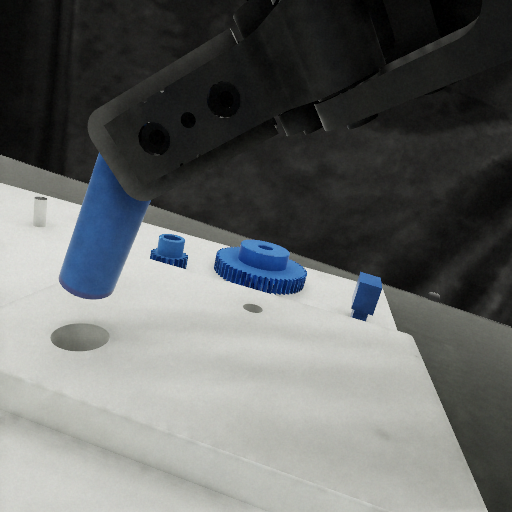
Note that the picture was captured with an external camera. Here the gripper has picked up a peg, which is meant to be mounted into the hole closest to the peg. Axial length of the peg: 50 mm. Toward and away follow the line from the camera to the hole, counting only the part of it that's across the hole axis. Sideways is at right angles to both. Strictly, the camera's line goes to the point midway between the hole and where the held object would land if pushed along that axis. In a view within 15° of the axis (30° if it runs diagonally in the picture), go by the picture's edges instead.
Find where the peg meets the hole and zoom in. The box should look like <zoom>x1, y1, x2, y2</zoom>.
<zoom>0, 110, 260, 370</zoom>
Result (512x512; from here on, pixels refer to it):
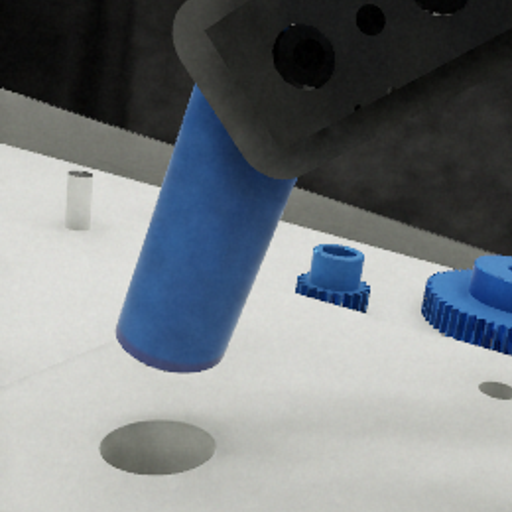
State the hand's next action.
Tilt the peg's tail end 11.1° to the left and 13.3° away from the viewer, pivoting on its lower end. Then slide it straight in.
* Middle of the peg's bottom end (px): [171, 341]
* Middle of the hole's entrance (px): [159, 445]
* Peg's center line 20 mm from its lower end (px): [211, 234]
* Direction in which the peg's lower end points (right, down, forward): [-0.46, 0.80, 0.38]
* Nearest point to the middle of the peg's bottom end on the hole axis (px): [169, 341]
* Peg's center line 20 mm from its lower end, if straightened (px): [183, 217]
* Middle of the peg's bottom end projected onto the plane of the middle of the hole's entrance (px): [161, 444]
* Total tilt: 17.2°
